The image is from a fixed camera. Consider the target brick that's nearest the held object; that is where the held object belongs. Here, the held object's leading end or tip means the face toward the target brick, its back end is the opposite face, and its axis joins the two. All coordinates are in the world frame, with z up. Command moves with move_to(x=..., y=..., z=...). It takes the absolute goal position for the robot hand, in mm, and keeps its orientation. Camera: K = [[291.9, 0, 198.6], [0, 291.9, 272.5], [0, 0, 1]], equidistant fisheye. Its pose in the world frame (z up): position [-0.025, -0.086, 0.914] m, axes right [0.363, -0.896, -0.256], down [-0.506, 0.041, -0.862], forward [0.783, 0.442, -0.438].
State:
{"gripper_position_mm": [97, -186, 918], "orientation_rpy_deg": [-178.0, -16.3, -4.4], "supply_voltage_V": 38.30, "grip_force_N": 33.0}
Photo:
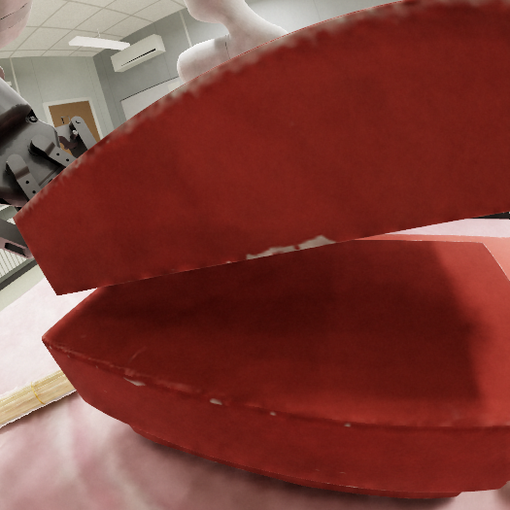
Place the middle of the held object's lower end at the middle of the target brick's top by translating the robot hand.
move_to(x=76, y=-184, z=883)
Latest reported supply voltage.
38.30 V
